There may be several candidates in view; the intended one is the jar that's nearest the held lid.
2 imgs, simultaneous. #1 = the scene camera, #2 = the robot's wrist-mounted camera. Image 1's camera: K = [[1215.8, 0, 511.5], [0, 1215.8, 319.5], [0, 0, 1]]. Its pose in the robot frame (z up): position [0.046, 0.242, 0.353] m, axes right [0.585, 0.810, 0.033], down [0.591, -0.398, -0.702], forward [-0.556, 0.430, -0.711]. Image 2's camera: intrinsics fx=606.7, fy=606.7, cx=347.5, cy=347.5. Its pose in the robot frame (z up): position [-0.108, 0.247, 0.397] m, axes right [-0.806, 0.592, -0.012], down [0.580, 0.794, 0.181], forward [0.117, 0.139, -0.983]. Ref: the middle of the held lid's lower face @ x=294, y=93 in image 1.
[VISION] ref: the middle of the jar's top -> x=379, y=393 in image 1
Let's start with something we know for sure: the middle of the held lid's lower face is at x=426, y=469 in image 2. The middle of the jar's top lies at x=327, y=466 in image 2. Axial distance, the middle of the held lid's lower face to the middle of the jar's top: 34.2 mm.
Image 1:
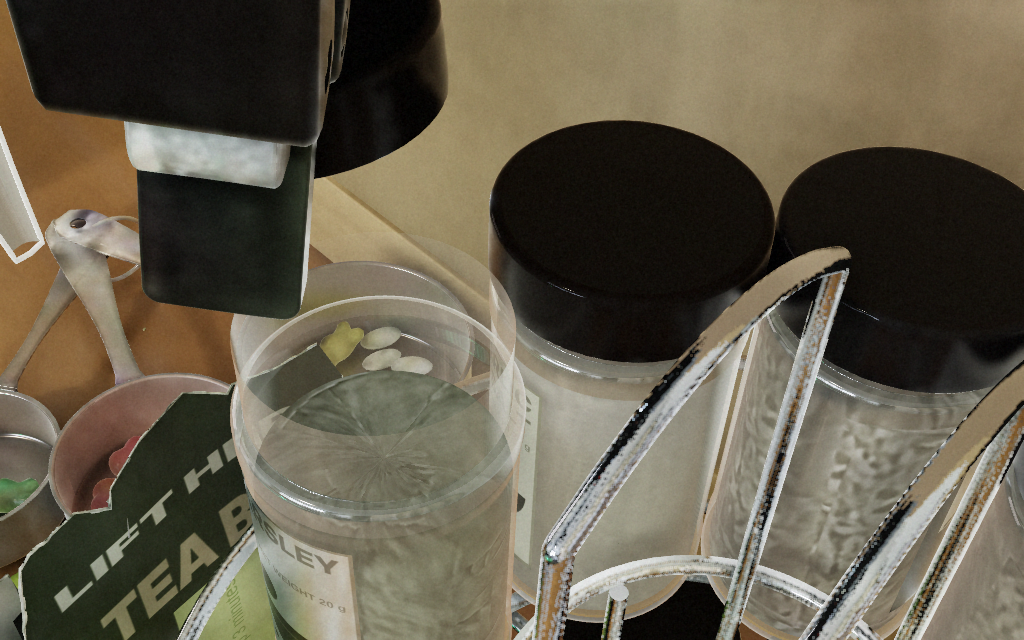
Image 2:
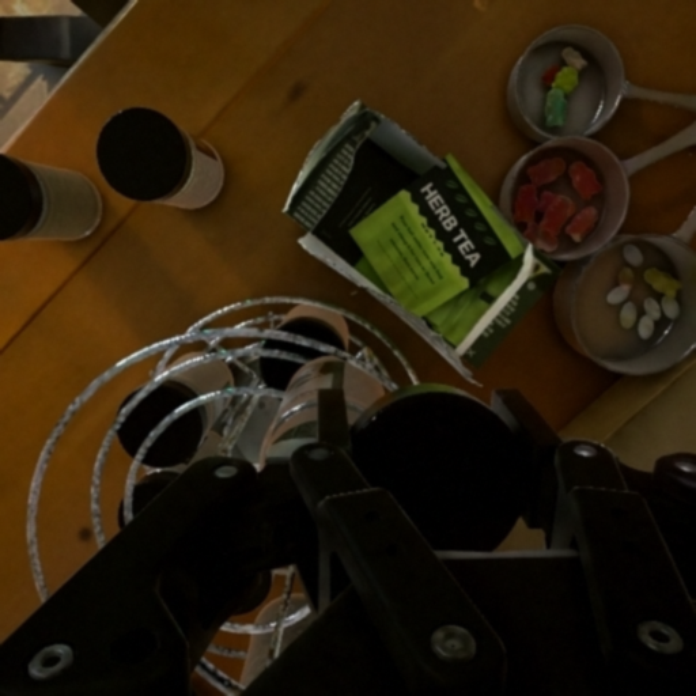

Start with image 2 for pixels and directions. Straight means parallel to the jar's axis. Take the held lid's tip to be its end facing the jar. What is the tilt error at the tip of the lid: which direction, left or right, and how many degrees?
Left, 3°
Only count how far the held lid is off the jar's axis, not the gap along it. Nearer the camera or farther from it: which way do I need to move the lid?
Farther from it.
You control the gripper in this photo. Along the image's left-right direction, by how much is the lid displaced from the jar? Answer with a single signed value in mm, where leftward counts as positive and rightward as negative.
-28 mm
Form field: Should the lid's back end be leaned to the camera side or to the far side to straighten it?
The back end should be leaned 4° to the far side.
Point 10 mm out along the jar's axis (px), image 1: x=375, y=347
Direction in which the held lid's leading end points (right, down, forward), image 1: [0.05, 0.74, 0.67]
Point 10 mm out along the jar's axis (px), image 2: x=326, y=479
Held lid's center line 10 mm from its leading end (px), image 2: x=433, y=481
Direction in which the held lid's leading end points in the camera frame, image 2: [-0.04, -0.10, 0.99]
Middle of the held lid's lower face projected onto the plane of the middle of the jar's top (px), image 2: x=413, y=427
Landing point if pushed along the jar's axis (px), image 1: x=314, y=267
